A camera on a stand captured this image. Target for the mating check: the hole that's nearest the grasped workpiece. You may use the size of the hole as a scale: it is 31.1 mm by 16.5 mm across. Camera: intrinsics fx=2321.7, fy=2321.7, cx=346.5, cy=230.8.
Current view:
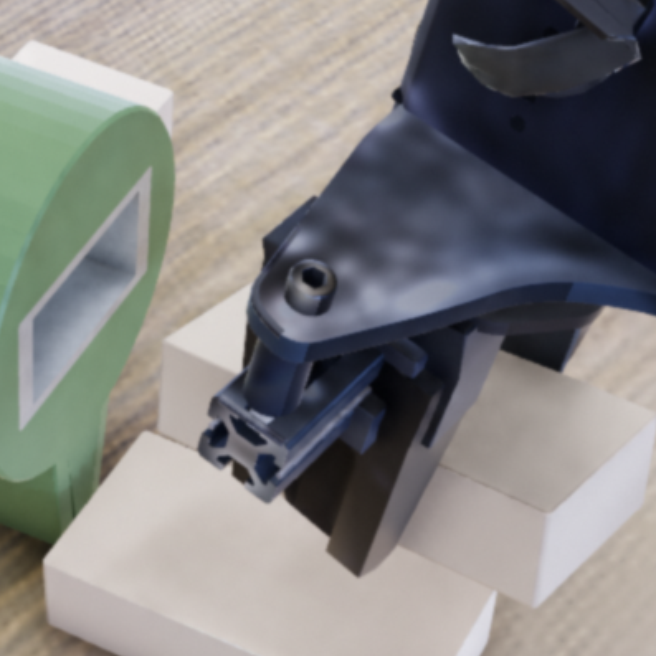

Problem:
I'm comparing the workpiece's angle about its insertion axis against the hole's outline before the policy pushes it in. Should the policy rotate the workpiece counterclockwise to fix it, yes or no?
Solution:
Yes.
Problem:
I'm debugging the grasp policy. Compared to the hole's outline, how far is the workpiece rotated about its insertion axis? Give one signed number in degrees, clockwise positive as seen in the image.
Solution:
10°
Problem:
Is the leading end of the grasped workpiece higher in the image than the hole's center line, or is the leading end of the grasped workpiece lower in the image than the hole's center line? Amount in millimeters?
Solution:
0 mm
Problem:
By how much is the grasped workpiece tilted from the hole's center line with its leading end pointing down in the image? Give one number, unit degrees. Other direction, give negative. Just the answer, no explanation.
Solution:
-3
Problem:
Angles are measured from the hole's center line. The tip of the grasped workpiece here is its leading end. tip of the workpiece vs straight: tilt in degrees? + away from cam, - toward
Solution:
+12°
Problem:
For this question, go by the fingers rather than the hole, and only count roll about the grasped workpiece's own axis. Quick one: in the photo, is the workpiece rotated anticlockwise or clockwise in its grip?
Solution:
It's rotated clockwise in its grip.
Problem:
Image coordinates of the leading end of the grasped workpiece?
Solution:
(222,343)
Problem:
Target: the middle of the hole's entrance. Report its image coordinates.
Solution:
(86,296)
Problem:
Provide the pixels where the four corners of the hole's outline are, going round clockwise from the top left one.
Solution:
(139,190), (136,274), (32,405), (32,319)
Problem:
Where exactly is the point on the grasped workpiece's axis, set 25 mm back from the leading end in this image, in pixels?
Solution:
(371,408)
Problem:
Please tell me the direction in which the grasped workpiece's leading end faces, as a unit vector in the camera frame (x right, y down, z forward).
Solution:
[-0.83, -0.33, 0.46]
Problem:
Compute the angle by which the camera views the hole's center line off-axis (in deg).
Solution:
70
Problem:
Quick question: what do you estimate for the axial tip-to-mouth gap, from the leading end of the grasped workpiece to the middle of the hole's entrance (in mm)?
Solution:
21
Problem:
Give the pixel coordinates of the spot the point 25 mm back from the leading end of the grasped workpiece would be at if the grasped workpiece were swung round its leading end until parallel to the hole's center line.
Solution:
(387,404)
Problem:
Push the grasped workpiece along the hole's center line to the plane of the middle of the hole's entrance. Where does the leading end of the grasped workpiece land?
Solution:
(88,294)
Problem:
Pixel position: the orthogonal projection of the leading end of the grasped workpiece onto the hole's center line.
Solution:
(221,345)
